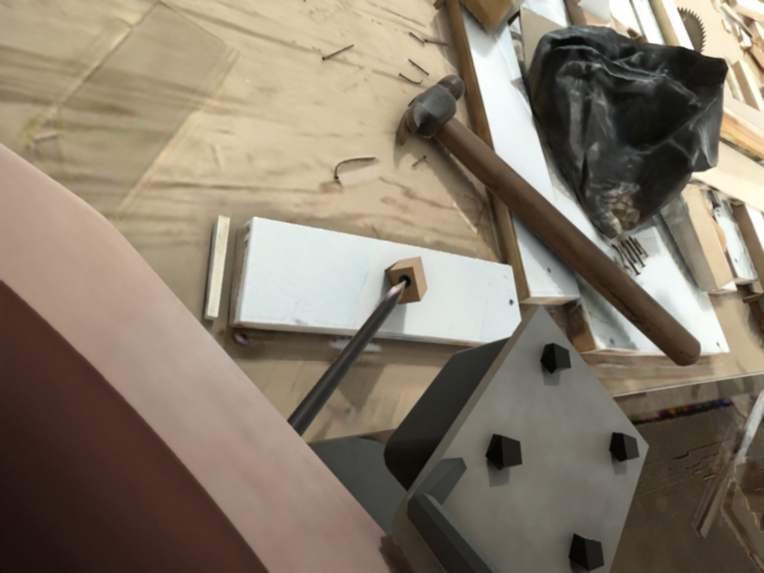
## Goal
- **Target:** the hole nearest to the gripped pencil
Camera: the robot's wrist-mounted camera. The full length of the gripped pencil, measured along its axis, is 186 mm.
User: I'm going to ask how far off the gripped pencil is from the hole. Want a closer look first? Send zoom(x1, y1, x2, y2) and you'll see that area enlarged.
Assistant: zoom(350, 240, 450, 340)
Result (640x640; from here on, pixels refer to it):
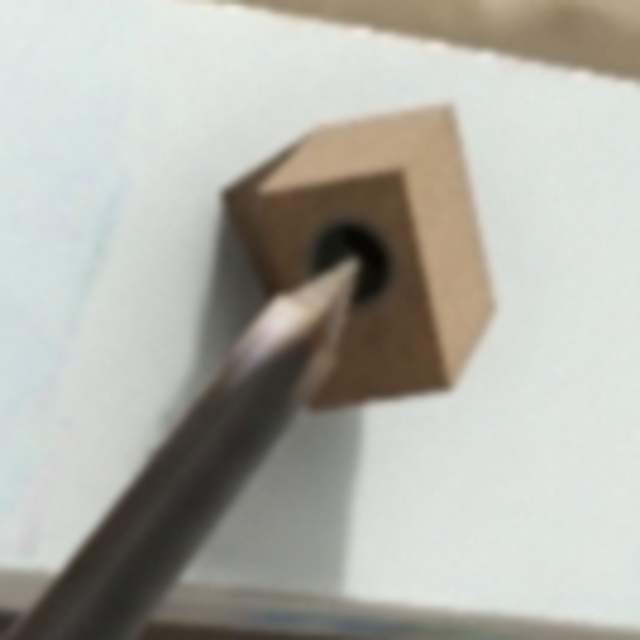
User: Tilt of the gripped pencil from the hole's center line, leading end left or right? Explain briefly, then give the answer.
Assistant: Leading end at [354, 264]
50 mm back along its center line: [130, 555]
If it were straight, that would be at [218, 446]
The difference has a component of 93.6 px left
At about 13.97 px/mm, that's 93.6 / 13.97 = 6.7 mm
Its tail end leans asin(6.7 / 50) = 8° that way, so its leading end points right
So: Right
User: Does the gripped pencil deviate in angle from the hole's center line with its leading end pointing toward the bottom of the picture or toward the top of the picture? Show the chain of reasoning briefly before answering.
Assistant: Leading end at [354, 264]
50 mm back along its center line: [130, 555]
If it were straight, that would be at [218, 446]
The difference has a component of 122.5 px toward the bottom of the picture
At about 13.56 px/mm, that's 122.5 / 13.56 = 9.0 mm
Its tail end leans asin(9.0 / 50) = 10° that way, so its leading end points toward the top of the picture
So: Up
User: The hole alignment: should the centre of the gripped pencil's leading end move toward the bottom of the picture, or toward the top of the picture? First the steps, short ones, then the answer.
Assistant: Leading end at [354, 264], hole at [350, 263]
Gap along the axis ≈ 8.9 mm
Pushed straight in, it lands at [373, 238]
Its miss has a component of 26.3 px toward the top of the picture
Scale that way ≈ 11.08 px/mm
Offset = 26.3 / 11.08 = 2.4 mm
So: Down
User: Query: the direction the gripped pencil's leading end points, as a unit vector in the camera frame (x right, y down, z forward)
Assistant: [0.36, -0.42, 0.83]
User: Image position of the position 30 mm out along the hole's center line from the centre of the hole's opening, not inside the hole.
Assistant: [279, 359]
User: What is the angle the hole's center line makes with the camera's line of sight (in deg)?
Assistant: 18°
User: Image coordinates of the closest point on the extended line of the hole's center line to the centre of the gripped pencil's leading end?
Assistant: [331, 289]
